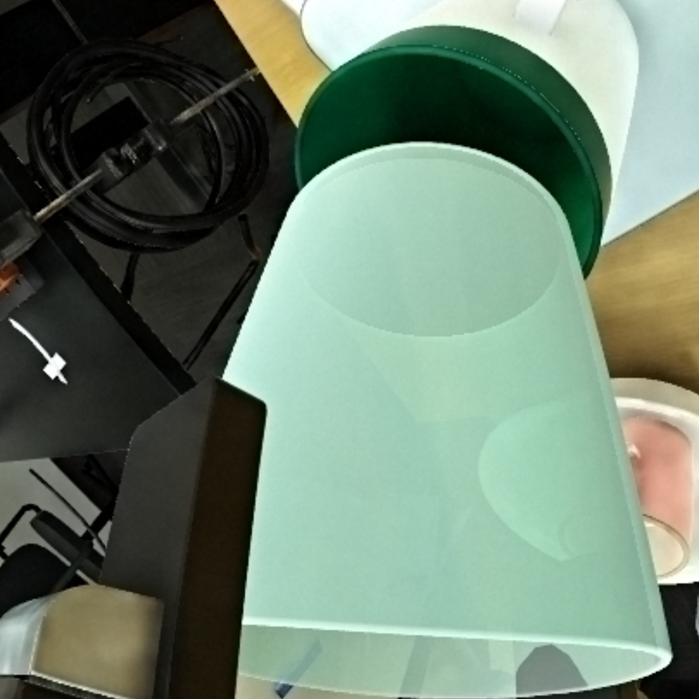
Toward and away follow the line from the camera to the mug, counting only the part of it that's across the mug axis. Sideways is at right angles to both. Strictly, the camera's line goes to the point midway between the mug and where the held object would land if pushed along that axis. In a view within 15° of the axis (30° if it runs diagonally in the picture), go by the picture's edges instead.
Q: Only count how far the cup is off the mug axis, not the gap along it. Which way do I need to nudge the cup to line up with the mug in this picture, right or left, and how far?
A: Left, 4 mm
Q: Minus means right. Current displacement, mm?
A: -4 mm
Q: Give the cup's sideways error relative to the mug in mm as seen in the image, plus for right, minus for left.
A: +4 mm
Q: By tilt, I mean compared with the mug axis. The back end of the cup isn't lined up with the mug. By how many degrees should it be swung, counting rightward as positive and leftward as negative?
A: -23°
